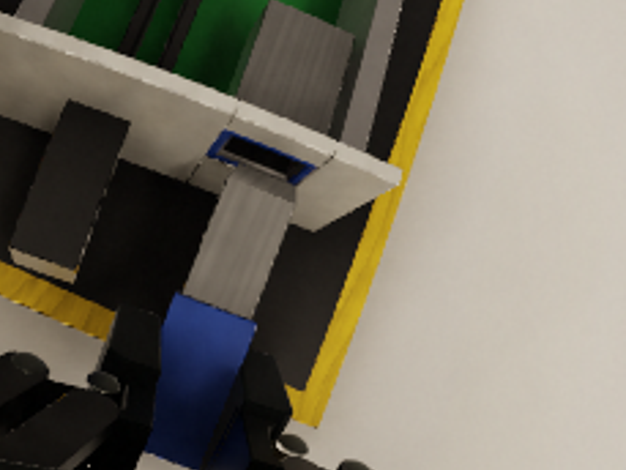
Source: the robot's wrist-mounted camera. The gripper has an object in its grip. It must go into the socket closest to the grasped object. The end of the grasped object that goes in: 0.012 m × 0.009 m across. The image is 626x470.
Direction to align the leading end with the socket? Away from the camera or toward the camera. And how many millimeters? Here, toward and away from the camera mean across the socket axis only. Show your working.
Leading end at [265, 177], socket at [259, 160]
Gap along the axis ≈ 3.7 mm
Pushed straight in, it lands at [271, 157]
Its miss has a component of 6.5 px toward the camera
Scale that way ≈ 2.27 px/mm
Offset = 6.5 / 2.27 = 2.9 mm
Answer: 2.9 mm away

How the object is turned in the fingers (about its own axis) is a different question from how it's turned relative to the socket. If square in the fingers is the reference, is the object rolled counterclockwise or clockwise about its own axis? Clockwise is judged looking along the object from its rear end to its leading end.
Counterclockwise

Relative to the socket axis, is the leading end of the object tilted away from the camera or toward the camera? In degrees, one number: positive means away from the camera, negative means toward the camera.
-12

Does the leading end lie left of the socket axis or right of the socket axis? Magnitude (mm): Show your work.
Leading end at [265, 177], socket at [259, 160]
Gap along the axis ≈ 3.7 mm
Pushed straight in, it lands at [271, 157]
Its miss has a component of 10.4 px right
Scale that way ≈ 5.87 px/mm
Offset = 10.4 / 5.87 = 1.8 mm
Answer: 1.8 mm right

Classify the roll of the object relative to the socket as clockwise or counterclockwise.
Counterclockwise

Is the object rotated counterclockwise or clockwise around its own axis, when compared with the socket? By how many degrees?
8° counterclockwise

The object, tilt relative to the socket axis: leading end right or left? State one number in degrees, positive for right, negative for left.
+4

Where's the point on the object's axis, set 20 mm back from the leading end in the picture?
[222, 289]
